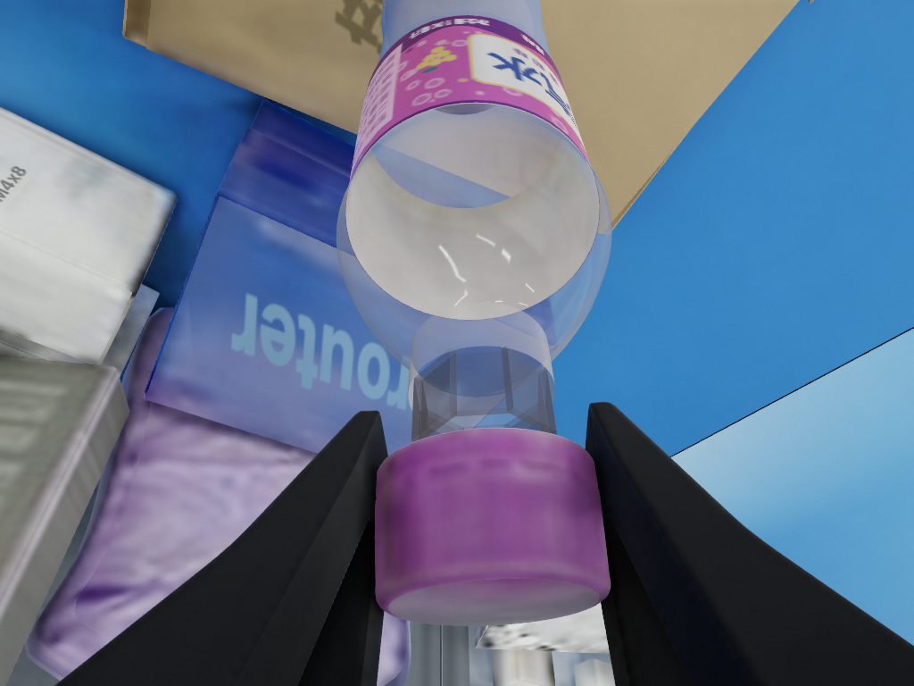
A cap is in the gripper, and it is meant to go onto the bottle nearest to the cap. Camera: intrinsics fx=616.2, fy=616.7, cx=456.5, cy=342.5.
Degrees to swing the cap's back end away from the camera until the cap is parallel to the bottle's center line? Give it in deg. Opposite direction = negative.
-9.7

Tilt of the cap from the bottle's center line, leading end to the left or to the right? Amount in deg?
Left, 0.4°

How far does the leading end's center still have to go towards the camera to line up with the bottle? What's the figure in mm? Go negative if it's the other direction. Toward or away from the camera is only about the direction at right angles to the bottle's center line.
-11

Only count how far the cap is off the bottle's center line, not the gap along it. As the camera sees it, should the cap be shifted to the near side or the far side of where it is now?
the far side

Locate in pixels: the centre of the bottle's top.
(485, 453)

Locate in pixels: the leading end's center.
(485, 475)

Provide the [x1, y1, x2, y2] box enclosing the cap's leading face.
[376, 426, 594, 512]

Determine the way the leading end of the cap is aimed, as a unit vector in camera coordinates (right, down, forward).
[-0.04, -0.82, 0.57]

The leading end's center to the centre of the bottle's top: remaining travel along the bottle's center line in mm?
11 mm

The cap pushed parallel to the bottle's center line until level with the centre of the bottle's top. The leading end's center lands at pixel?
(481, 413)

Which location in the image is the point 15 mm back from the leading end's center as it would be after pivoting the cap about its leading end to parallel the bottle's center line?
(491, 582)

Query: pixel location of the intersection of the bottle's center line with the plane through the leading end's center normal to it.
(488, 513)

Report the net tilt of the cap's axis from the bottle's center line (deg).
9.7°

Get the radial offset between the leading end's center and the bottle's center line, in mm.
11 mm
